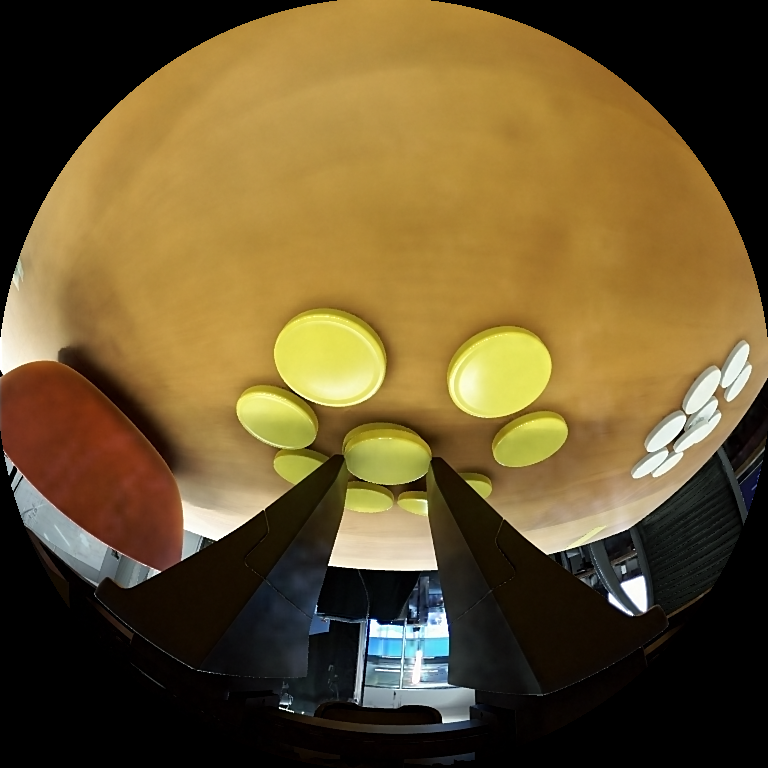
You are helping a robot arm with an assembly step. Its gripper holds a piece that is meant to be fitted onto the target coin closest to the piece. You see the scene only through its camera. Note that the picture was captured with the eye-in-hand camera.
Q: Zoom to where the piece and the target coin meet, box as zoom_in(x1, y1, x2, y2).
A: zoom_in(330, 360, 520, 550)
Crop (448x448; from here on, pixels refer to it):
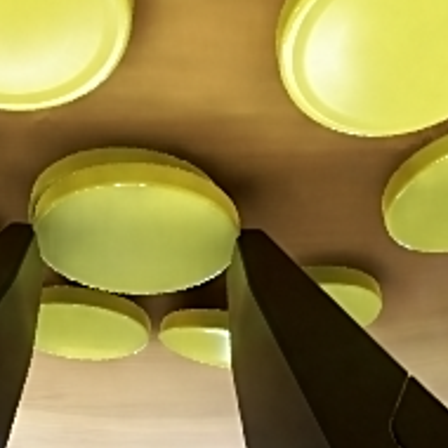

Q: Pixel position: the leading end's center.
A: (136, 225)

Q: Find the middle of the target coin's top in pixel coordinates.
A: (125, 228)

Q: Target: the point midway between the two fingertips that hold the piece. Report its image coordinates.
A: (142, 243)

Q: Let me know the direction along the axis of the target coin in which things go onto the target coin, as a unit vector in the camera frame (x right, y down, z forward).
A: [0.06, -0.66, 0.75]

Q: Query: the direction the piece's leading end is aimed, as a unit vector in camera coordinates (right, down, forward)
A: [0.05, -0.65, 0.76]

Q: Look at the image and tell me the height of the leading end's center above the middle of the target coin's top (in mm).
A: 1.1 mm

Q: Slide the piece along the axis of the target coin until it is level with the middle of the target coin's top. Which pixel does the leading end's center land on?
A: (136, 218)

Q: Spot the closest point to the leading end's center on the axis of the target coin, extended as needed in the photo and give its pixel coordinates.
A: (124, 235)

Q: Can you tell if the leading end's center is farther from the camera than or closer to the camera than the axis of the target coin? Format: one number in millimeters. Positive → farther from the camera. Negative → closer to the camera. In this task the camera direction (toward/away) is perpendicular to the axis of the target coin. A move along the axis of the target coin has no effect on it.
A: -2.8

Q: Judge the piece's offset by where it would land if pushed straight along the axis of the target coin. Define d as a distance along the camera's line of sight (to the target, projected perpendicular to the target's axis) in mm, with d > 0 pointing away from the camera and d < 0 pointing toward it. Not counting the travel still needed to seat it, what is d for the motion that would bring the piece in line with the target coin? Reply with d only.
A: 2.8
